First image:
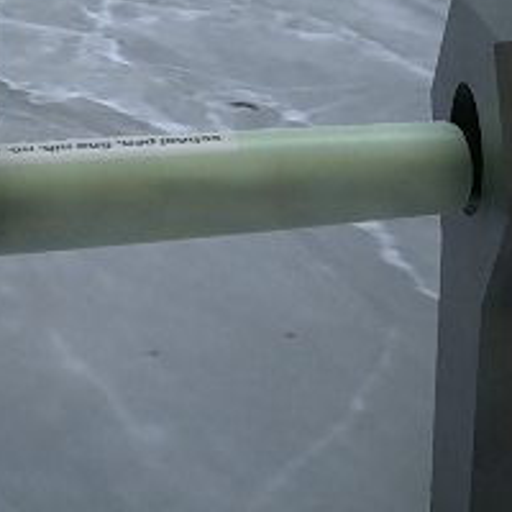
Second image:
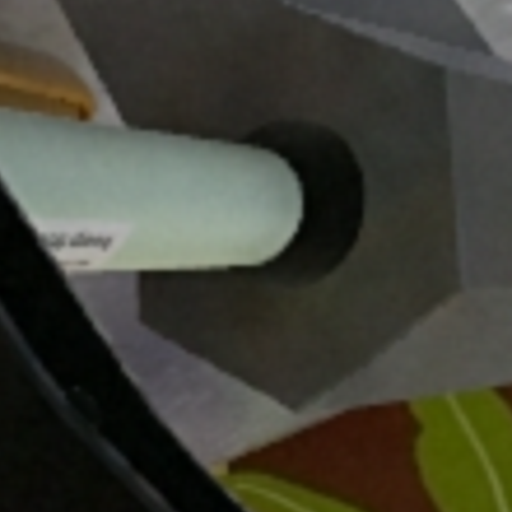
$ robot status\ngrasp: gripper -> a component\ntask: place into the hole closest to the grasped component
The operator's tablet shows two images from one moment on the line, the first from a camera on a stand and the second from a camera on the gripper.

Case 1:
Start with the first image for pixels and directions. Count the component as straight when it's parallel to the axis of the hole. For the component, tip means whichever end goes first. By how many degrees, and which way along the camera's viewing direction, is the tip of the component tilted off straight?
2° away from the camera
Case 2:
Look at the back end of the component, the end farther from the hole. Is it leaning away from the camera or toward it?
Toward it
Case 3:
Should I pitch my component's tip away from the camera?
No.
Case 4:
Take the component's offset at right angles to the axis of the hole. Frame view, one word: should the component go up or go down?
up
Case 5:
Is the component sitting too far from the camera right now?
No
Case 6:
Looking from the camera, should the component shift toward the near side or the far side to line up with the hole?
Far side
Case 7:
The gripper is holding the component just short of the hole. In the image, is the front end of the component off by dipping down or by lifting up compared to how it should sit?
up
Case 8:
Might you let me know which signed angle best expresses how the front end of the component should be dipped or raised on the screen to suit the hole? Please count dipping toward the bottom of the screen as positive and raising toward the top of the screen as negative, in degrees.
+2°
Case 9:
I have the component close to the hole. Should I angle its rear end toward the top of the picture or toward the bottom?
Top
